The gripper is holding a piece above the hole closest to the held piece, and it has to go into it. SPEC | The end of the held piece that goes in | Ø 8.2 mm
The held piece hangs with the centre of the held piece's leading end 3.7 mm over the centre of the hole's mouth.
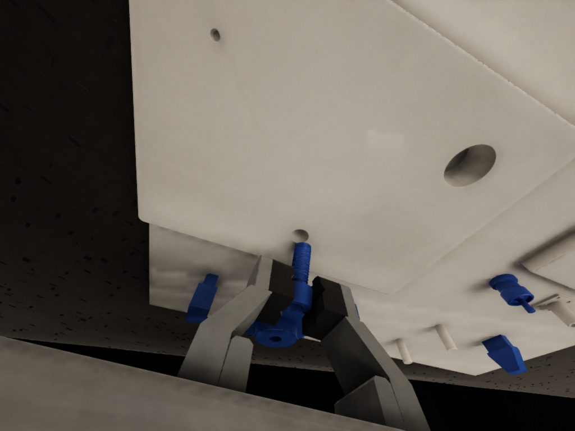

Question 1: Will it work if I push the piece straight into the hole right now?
No. Swing the piece's tail end 9° right and 11° to the near side, pivoting on its leading end. Move the piece 2 mm left and 4 mm to the near side. Then push it straight in.
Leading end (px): (303, 246)
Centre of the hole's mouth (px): (299, 236)
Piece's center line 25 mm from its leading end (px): (296, 298)
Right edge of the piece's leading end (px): (311, 247)
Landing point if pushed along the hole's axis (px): (302, 241)
